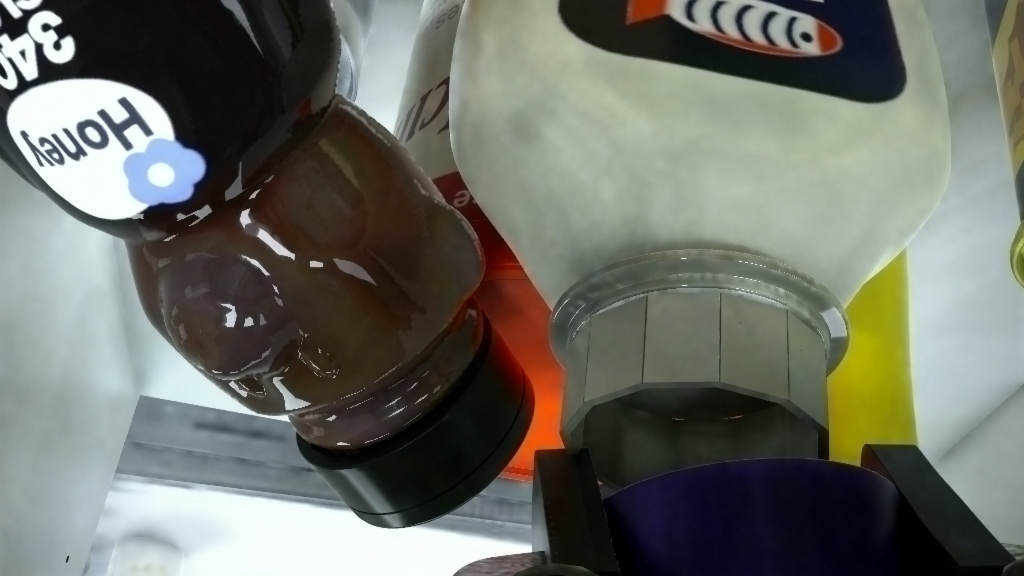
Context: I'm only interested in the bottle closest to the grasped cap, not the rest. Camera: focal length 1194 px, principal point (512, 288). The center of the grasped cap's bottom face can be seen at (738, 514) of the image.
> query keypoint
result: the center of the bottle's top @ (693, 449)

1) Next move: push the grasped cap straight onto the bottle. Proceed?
No. Tilt the grasped cap's back end 7° to the left and 4° toward the viewer, pivoting on its leading end. Move the grasped cap 6 mm to the left and 6 mm toward the viewer. Then push it straight on.

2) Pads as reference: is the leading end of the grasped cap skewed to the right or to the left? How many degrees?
0°

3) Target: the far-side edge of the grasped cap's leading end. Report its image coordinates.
(733, 563)

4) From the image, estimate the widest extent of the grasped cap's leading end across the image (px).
315 px

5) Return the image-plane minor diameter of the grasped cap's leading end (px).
107 px

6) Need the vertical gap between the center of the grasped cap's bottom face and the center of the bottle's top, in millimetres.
6 mm

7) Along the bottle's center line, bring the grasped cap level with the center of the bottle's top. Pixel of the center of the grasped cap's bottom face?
(738, 471)

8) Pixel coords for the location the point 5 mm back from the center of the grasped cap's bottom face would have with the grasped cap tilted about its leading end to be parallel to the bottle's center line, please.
(738, 550)

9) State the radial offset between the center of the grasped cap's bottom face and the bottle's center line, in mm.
8 mm
